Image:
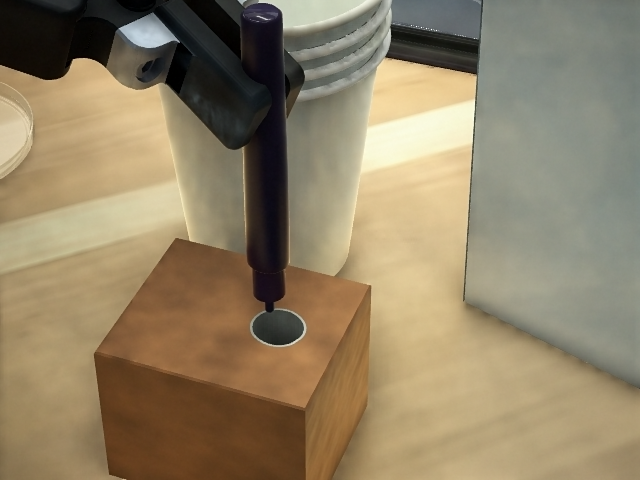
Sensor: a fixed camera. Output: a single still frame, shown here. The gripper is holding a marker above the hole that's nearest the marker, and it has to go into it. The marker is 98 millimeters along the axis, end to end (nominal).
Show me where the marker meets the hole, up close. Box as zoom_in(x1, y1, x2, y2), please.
zoom_in(200, 200, 390, 390)
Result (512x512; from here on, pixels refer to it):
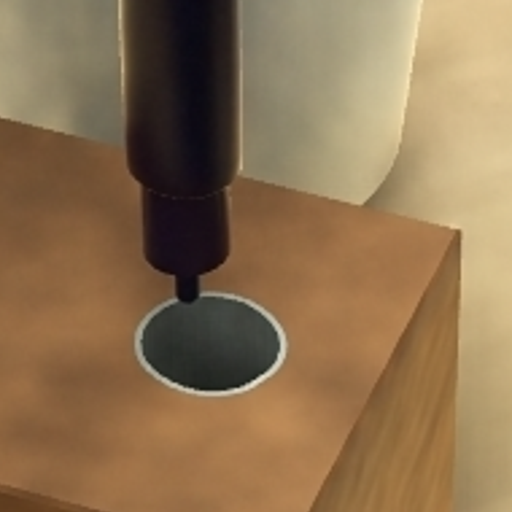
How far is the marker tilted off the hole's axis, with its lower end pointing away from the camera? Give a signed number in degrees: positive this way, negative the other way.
-1
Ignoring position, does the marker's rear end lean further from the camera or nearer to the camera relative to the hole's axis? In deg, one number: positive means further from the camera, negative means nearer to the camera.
1
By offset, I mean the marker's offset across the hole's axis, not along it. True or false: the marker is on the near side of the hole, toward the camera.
False
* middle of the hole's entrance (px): (210, 343)
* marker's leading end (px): (188, 301)
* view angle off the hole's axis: 47°
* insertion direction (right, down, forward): [0.00, 0.77, 0.63]
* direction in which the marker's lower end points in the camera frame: [0.01, 0.78, 0.62]
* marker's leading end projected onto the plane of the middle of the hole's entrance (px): (188, 310)
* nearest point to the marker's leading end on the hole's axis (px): (210, 333)
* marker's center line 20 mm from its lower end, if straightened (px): (184, 156)
